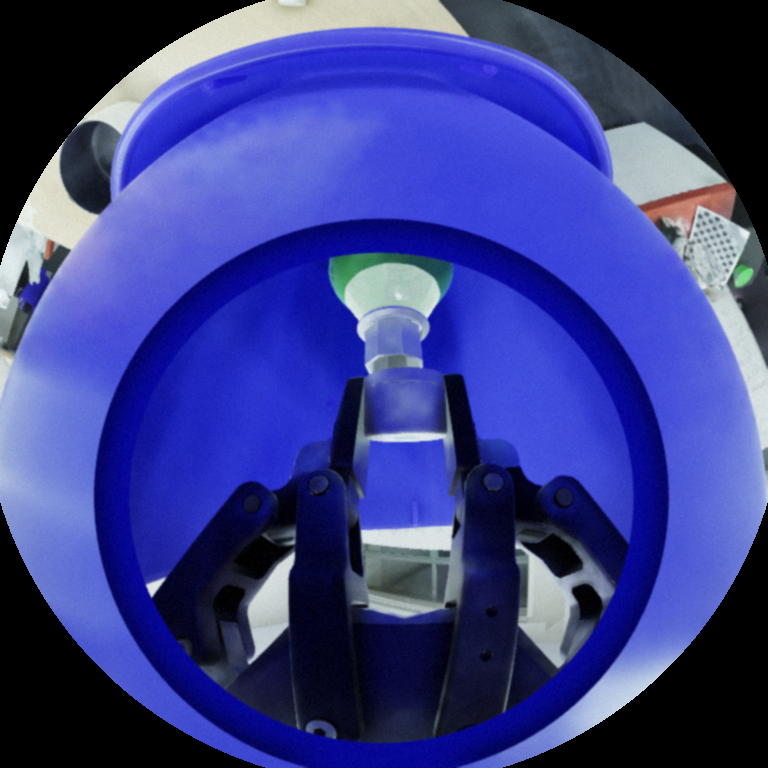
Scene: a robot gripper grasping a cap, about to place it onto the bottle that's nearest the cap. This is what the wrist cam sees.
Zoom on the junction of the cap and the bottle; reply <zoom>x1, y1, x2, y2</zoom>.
<zoom>300, 290, 490, 480</zoom>
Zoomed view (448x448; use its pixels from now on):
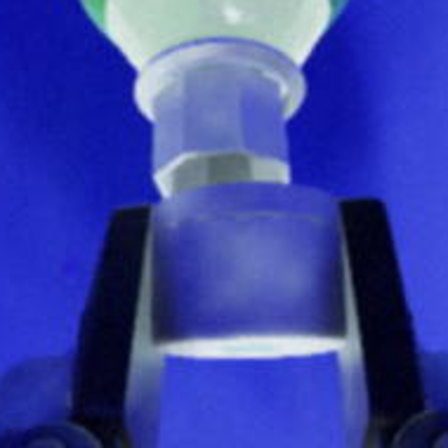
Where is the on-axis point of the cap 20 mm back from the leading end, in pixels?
(251, 344)
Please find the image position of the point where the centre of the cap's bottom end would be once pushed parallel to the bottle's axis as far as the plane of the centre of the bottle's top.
(244, 151)
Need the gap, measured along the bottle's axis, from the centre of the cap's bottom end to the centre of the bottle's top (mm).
11 mm
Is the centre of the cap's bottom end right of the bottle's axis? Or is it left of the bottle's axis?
Right
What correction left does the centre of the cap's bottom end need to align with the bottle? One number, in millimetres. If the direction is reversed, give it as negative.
4
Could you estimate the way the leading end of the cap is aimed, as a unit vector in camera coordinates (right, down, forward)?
[-0.01, -0.95, 0.30]
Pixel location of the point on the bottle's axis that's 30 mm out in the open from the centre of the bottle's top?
(228, 352)
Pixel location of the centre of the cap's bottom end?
(247, 213)
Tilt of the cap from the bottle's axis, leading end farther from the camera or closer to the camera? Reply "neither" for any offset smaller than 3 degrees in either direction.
Closer
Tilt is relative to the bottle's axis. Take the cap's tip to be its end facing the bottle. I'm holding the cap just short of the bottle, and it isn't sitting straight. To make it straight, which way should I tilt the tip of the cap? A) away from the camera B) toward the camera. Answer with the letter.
A
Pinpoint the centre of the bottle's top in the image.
(223, 182)
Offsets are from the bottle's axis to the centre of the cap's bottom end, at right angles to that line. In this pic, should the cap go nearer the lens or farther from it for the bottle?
Farther
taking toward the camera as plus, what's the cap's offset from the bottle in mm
+11 mm
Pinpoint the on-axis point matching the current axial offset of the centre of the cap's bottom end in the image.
(225, 240)
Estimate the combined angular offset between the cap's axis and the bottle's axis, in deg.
6 degrees
